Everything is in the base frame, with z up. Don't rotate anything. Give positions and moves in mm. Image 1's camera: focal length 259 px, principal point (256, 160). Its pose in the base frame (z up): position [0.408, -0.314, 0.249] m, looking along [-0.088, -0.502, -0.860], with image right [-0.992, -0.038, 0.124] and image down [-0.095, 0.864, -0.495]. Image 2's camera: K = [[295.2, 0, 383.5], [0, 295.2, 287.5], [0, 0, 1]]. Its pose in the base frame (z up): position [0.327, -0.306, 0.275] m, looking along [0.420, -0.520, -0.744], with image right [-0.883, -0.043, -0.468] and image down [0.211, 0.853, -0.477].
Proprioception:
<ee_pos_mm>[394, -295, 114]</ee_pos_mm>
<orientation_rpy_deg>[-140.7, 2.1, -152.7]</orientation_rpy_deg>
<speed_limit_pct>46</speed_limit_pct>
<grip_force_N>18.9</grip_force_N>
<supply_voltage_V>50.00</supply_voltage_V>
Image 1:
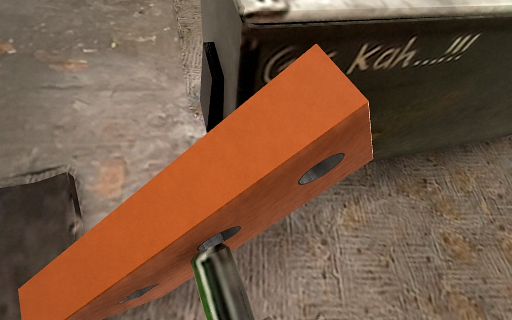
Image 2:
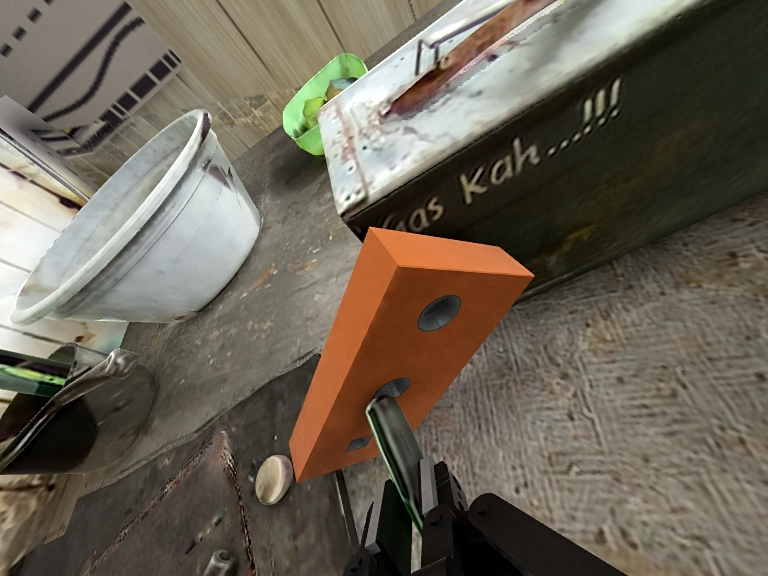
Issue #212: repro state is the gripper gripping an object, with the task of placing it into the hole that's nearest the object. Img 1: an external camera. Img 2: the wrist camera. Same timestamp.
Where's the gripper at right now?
[394, -295, 114]

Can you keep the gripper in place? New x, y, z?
[394, -295, 114]
